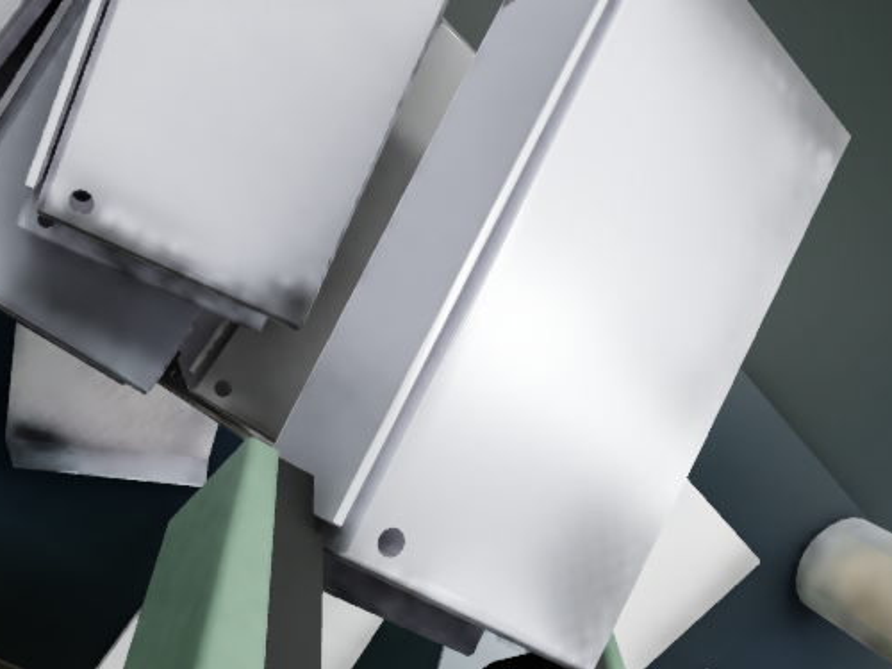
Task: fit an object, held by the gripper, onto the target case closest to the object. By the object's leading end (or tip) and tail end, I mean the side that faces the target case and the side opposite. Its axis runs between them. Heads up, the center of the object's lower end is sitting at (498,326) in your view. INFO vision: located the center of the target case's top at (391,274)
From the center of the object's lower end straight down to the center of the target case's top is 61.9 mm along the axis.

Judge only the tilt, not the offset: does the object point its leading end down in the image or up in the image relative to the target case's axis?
down
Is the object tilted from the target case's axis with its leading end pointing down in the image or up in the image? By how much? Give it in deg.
down, 14 deg
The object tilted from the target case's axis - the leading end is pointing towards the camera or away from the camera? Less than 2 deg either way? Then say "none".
towards
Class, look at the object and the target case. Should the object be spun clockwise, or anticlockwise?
clockwise
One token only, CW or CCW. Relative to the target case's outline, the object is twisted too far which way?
CCW
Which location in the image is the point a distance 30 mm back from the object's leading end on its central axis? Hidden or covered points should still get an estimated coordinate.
(613,325)
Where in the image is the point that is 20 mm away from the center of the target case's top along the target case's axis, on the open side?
(419,288)
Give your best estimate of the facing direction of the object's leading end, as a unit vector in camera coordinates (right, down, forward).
[-0.49, -0.19, 0.85]
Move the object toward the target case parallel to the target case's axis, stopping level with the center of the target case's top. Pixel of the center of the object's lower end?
(391,273)
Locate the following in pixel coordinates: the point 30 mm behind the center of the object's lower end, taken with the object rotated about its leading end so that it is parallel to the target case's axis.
(583,367)
